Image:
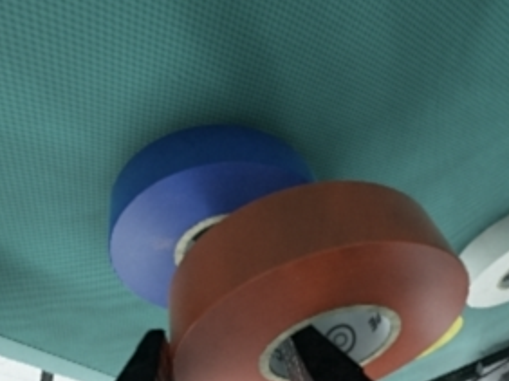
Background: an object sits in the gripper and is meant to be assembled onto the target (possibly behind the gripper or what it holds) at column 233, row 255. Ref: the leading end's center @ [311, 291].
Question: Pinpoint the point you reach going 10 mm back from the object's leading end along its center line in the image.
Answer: [322, 320]
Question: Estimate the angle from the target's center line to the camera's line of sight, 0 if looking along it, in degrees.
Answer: 48.8
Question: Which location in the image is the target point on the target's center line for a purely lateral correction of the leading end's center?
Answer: [250, 326]
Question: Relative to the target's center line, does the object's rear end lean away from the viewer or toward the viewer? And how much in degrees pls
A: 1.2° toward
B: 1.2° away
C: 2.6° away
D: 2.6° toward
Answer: D
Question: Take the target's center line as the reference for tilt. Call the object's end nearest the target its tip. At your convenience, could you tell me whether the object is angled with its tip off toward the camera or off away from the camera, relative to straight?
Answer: Away
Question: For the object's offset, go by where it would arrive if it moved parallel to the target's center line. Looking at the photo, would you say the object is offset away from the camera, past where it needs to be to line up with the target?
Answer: No
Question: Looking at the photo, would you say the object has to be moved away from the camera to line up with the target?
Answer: Yes
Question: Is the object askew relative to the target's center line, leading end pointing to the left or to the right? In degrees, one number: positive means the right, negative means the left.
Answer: 1.2
